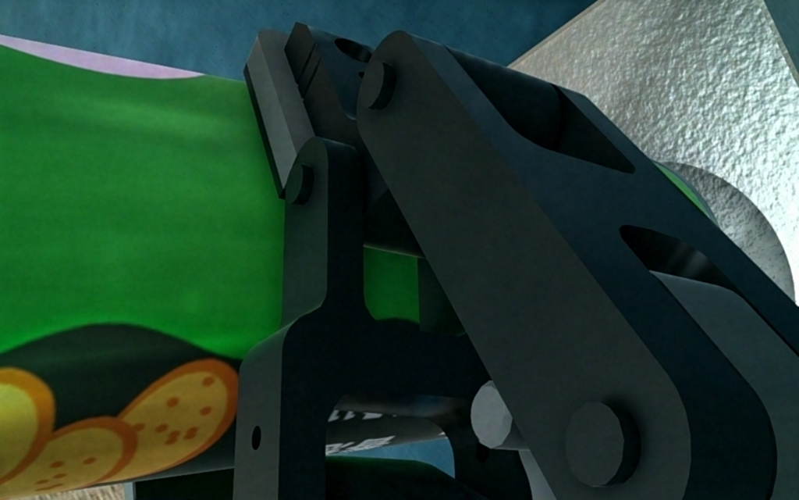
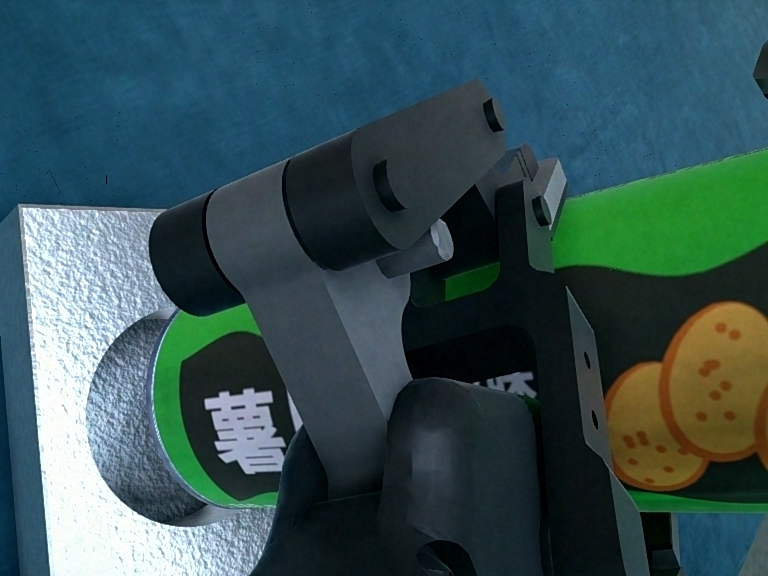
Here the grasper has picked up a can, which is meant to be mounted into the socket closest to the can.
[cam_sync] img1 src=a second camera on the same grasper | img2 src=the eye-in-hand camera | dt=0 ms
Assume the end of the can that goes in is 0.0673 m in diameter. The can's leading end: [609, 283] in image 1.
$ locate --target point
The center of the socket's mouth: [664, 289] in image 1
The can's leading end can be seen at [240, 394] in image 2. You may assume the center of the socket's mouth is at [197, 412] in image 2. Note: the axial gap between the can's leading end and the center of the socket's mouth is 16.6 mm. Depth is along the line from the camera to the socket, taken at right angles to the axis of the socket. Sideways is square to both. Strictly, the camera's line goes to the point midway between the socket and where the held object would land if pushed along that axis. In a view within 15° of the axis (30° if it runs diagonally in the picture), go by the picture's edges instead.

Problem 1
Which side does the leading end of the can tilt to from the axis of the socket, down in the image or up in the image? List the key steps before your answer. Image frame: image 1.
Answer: Leading end at [609, 283]
50 mm back along its center line: [473, 279]
If it were straight, that would be at [484, 331]
The difference has a component of 51.8 px up in the image
At about 4.54 px/mm, that's 51.8 / 4.54 = 11.4 mm
Its rear end leans asin(11.4 / 50) = 13° that way, so its leading end points down in the image
Answer: Down
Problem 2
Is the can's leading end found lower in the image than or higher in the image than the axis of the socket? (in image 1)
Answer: Higher
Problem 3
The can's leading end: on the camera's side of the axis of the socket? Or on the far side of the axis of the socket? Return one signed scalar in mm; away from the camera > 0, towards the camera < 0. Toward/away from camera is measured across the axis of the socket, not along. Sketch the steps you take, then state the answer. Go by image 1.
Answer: Image 1: leading end at [609, 283], socket at [664, 289]
Image 2: leading end at [240, 394], socket at [197, 412]
Let g be the gap along the axis, d the offset away from image 1's camera, and s the offset downward in image 1
s ≈ -6.7 mm
In image 1 it looks 11.7 mm out along the axis: 0.53 g + 0.84 d + 0.02 s = 11.7
In image 2 it looks -3.6 mm across the axis (down is positive): -1.0 d + 0.01 s = -3.6
Solving: g = 16.7 mm, d = 3.5 mm
Answer: 3.5
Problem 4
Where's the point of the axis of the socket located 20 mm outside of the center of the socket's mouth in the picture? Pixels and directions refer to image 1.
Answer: [623, 306]
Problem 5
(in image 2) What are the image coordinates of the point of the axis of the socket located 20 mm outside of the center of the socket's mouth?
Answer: [227, 408]
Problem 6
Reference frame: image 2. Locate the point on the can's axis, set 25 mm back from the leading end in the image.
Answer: [299, 386]
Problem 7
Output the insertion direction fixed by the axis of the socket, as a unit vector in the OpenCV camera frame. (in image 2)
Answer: [-0.62, 0.19, 0.76]
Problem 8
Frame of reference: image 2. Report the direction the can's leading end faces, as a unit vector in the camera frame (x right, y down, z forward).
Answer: [-0.79, 0.17, 0.59]
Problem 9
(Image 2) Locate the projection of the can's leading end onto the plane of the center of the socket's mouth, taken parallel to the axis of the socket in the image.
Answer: [215, 398]
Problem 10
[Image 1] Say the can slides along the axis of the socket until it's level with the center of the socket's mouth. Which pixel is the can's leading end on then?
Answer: [643, 270]
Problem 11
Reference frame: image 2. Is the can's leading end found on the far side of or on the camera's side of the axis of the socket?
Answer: Far side
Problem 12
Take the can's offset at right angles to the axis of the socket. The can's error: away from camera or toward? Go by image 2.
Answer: Away from the camera.
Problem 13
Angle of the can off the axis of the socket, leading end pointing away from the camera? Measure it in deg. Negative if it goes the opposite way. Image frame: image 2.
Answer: -13
